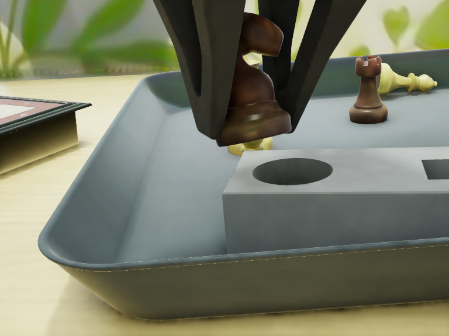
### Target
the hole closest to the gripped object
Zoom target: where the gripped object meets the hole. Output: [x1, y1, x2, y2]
[140, 20, 400, 280]
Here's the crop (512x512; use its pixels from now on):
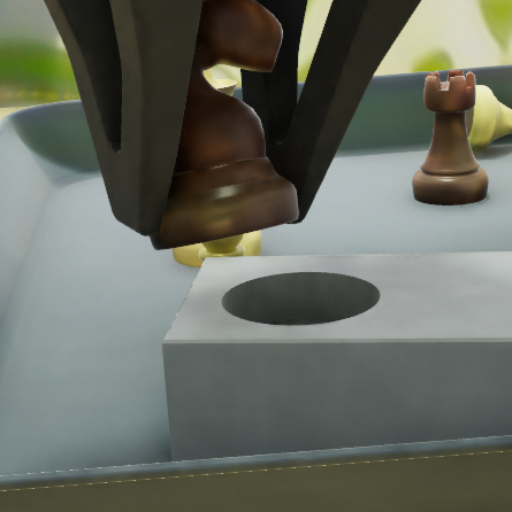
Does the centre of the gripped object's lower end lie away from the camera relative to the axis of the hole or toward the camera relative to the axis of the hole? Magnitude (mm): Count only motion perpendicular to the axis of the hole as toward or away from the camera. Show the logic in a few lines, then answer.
Lower end at (226, 234), hole at (300, 297)
Gap along the axis ≈ 16.2 mm
Pushed straight in, it lands at (231, 315)
Its miss has a component of 14.8 px toward the camera
Scale that way ≈ 1.75 px/mm
Offset = 14.8 / 1.75 = 8.5 mm
So: Toward, 8.5 mm
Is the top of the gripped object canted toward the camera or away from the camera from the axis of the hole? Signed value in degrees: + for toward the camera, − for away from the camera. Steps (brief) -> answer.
If it were straight, the gripped object would be seen about 74° from end-on
It's seen about 88° from end-on
Its top leans 88 - 74 = 14° away from the camera, so its lower end points toward the camera
So: -14
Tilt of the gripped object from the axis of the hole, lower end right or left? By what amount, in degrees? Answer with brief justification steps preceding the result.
Lower end at (226, 234)
30 mm back along its center line: (192, 77)
If it were straight, that would be at (215, 75)
The difference has a component of 24.9 px left
At about 5.48 px/mm, that's 24.9 / 5.48 = 4.5 mm
Its top leans asin(4.5 / 30) = 9° that way, so its lower end points right
So: Right, 9°
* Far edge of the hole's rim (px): (296, 272)
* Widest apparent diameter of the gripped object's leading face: 150 px
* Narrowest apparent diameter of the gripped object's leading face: 7 px
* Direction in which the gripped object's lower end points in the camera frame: [0.21, 0.97, 0.08]
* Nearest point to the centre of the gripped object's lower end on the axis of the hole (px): (296, 218)
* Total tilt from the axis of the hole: 16°
